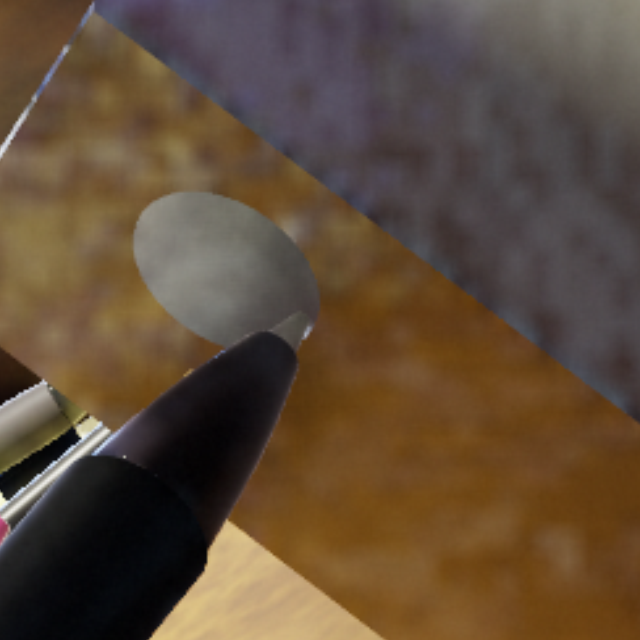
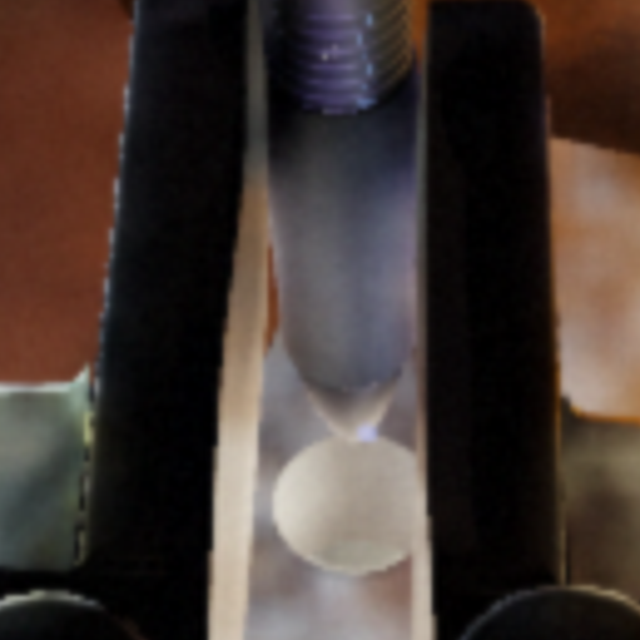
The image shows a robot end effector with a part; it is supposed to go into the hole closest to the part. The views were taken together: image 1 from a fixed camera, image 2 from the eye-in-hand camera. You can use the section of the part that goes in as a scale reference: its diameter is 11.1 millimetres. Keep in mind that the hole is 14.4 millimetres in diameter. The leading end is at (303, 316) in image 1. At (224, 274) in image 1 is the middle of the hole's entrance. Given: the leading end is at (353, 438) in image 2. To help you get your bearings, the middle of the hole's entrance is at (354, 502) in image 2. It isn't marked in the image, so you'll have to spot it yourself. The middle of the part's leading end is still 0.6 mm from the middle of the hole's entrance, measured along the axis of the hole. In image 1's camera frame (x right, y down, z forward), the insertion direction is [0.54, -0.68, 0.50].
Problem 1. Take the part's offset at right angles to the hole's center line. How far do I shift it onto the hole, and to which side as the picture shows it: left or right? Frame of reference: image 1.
6.2 mm to the left

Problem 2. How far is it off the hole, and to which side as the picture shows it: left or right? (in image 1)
6.2 mm to the right

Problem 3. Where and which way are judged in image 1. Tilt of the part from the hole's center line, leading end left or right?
Right

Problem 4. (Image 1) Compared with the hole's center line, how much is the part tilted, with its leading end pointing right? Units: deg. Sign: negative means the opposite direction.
4

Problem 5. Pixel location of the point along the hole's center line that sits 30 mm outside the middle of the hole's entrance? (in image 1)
(12, 572)

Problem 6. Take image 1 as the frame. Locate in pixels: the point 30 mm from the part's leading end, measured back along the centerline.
(63, 605)

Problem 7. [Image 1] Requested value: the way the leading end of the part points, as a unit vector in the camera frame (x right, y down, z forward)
[0.60, -0.64, 0.48]

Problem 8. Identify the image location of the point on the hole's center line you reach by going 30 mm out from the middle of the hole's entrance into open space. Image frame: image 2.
(349, 327)

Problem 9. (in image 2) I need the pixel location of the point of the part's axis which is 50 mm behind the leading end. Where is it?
(341, 143)

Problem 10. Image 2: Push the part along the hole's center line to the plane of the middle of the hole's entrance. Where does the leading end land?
(353, 441)

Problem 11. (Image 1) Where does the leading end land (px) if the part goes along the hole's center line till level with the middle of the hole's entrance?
(307, 311)
